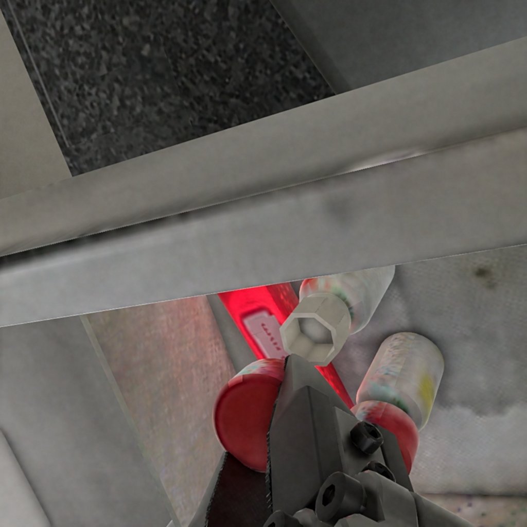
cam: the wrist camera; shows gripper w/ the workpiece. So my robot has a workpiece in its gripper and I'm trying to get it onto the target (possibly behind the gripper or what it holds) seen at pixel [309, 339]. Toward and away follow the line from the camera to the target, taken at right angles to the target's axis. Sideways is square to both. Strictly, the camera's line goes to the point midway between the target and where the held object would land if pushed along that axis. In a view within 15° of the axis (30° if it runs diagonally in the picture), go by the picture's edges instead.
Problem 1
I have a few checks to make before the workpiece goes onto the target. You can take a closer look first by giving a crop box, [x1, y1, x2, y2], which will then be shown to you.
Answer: [160, 260, 390, 490]
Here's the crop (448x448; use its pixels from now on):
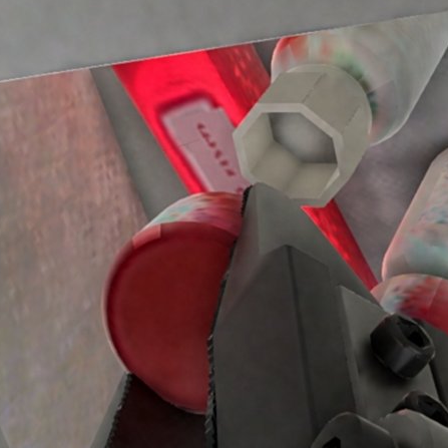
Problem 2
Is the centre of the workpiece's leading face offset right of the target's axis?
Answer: yes
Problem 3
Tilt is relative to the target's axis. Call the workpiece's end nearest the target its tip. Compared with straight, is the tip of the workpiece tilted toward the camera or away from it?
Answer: The tip is tilted 16° away from the camera.
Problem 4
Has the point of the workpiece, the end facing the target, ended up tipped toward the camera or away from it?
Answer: Away from it
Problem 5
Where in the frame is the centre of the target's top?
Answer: [290, 155]
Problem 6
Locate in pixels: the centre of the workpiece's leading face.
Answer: [227, 280]
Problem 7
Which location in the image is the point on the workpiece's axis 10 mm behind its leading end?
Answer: [200, 312]
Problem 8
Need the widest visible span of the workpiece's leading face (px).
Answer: 190
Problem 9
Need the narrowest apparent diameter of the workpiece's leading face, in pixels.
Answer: 167
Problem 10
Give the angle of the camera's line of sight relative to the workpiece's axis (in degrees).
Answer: 28
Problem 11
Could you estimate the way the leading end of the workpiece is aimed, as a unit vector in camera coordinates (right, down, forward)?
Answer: [0.32, -0.15, 0.93]
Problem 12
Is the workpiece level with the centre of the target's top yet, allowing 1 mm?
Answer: no
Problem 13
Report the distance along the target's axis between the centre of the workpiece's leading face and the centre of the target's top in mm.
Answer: 28.4 mm
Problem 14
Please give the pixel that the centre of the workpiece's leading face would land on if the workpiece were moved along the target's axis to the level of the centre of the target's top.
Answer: [304, 163]
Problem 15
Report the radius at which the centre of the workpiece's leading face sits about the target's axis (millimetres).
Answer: 2.2
